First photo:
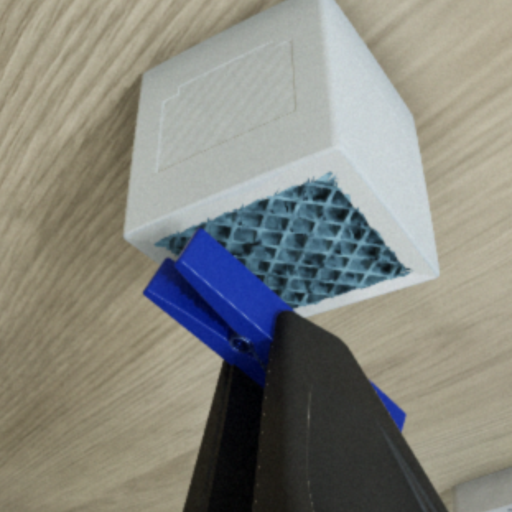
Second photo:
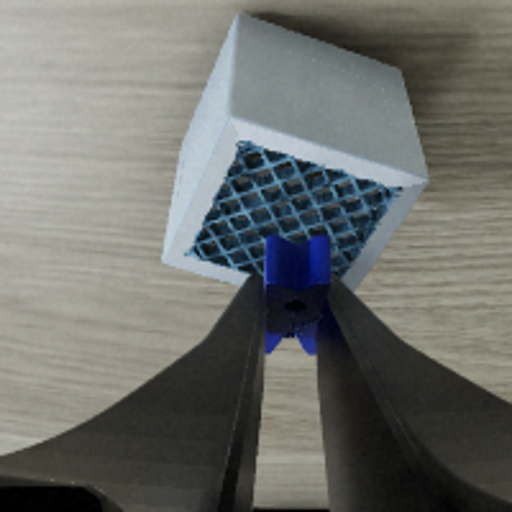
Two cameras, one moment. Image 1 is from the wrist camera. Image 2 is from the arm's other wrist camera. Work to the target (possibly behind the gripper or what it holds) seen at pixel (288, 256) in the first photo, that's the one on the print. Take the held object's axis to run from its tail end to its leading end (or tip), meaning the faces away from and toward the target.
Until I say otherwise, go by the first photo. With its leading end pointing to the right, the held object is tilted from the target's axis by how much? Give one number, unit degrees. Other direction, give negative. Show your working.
Leading end at (292, 336)
10 mm back along its center line: (272, 384)
If it were straight, that would be at (294, 396)
The difference has a component of 21.6 px to the left
At about 6.84 px/mm, that's 21.6 / 6.84 = 3.2 mm
Its tail end leans asin(3.2 / 10) = 19° that way, so its leading end points to the right
Answer: 19
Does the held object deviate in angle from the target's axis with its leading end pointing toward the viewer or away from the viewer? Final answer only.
Away
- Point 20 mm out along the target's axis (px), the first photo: (292, 367)
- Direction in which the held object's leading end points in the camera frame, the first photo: [0.34, -0.71, 0.61]
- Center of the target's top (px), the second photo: (290, 224)
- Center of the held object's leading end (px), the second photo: (291, 281)
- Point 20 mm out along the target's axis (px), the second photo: (291, 305)
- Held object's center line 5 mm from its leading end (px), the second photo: (291, 308)
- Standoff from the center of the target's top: 14.7 mm
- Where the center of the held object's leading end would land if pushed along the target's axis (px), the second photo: (290, 223)
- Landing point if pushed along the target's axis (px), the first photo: (290, 257)
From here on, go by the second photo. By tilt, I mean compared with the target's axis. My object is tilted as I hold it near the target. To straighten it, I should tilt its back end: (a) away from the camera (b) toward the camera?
b
